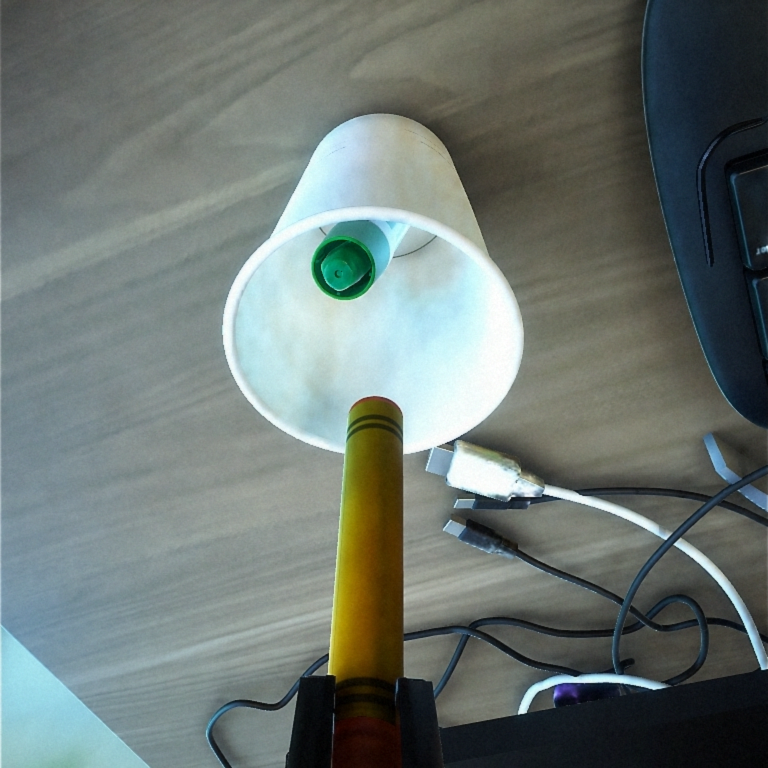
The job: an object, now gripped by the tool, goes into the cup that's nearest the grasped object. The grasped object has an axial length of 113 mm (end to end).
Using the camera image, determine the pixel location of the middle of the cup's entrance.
(371, 346)
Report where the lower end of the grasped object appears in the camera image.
(375, 416)
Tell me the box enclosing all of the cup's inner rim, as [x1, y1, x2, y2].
[233, 222, 510, 449]
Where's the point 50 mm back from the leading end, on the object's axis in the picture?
(370, 547)
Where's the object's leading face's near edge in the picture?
(376, 394)
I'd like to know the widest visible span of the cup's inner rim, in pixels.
278 px
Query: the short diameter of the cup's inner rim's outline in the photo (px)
226 px
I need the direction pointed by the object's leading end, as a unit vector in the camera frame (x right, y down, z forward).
[0.02, -0.61, 0.79]
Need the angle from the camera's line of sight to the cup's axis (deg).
36°
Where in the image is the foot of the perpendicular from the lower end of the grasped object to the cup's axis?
(369, 384)
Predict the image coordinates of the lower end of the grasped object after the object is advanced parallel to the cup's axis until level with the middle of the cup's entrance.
(377, 377)
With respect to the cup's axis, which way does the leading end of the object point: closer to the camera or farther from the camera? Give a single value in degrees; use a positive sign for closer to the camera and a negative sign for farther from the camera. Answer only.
-1
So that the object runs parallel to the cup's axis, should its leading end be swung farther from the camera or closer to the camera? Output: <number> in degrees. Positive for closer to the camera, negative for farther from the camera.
1
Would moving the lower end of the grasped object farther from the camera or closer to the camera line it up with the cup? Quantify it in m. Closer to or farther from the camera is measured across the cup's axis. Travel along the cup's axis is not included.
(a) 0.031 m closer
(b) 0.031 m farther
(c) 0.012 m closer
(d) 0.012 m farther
c
